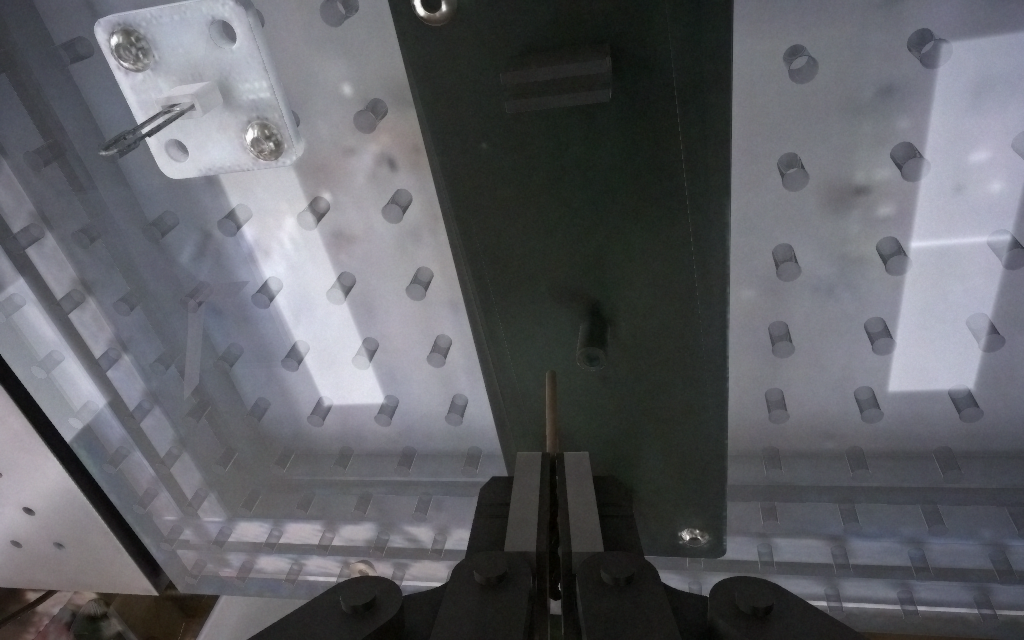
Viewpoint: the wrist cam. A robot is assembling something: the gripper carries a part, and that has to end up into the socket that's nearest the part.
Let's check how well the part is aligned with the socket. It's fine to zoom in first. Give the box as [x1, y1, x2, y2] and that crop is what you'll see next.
[450, 280, 650, 480]
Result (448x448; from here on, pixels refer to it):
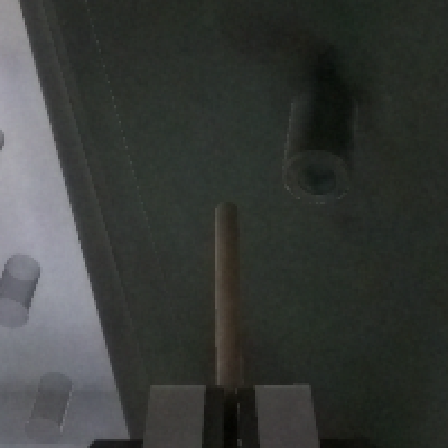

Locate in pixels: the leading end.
(226, 208)

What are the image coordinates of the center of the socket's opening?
(316, 179)

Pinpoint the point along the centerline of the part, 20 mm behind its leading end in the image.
(229, 342)

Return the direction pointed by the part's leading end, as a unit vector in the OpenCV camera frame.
[0.04, -0.59, 0.81]

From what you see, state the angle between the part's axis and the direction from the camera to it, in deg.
40.6

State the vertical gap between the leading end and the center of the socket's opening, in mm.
10.5

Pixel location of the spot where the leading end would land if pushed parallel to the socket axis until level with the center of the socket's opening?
(237, 149)

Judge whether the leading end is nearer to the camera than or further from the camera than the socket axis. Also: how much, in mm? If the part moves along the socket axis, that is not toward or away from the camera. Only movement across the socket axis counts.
2.7 mm nearer

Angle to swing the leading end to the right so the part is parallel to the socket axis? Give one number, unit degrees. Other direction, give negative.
7.3
